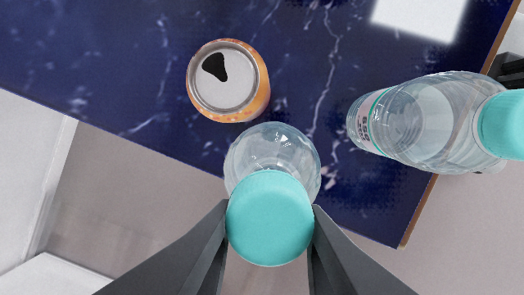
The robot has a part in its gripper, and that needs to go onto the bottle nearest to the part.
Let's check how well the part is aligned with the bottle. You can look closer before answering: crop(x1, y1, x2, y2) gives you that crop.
crop(200, 150, 330, 280)
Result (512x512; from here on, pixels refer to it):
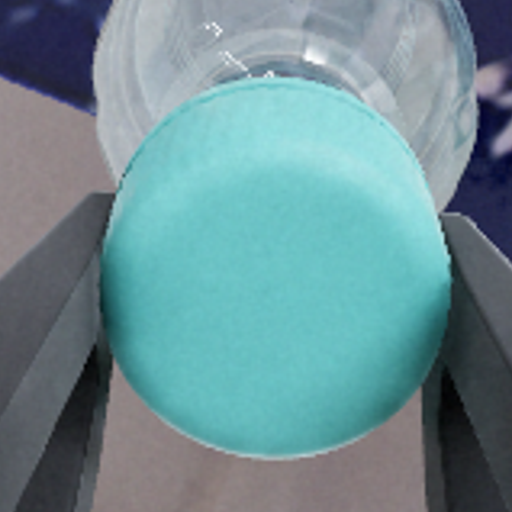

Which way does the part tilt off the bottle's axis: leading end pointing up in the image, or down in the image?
up

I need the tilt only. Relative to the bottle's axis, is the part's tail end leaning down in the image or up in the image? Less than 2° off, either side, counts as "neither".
down
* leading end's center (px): (273, 229)
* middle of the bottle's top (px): (278, 158)
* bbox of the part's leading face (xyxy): [114, 76, 432, 374]
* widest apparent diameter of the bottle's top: 261 px
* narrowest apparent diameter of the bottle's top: 251 px
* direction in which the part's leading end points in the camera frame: [0.02, -0.20, 0.98]
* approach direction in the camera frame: [0.05, -0.09, 0.99]

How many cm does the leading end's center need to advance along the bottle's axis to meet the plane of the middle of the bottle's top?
Hard to tell from nearly end-on: roughly 2.10 to 3.70 cm. A side view would settle it.
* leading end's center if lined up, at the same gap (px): (273, 229)
